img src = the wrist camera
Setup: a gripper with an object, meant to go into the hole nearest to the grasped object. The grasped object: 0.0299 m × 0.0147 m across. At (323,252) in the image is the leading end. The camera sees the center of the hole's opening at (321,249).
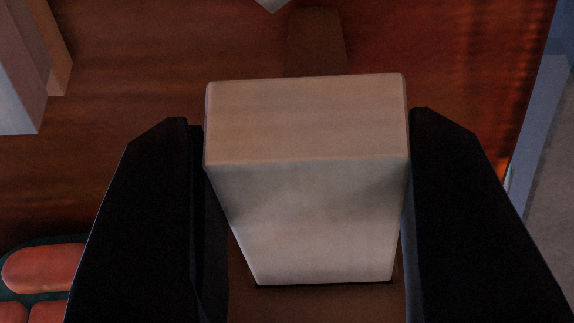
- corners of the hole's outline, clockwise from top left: (249,217), (392,211), (399,283), (246,288)
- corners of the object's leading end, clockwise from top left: (257,224), (387,219), (391,282), (257,286)
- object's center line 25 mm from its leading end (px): (317,211)
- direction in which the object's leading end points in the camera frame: [0.06, 0.39, 0.92]
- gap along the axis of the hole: 2.4 mm

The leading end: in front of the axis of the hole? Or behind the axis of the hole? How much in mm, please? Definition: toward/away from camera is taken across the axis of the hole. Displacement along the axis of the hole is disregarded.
2.4 mm in front

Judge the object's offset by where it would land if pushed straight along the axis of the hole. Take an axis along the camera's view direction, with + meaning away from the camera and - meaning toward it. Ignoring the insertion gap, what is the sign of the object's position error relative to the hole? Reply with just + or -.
-

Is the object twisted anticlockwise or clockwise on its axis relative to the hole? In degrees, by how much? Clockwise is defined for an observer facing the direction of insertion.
0.6 degrees clockwise

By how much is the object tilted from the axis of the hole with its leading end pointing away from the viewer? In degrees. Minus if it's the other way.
11.1

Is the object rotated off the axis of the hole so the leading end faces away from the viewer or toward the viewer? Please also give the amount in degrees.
11.1 degrees away

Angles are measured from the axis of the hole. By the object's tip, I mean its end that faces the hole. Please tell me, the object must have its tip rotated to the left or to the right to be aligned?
To the left.

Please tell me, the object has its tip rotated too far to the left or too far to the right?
Too far to the right.
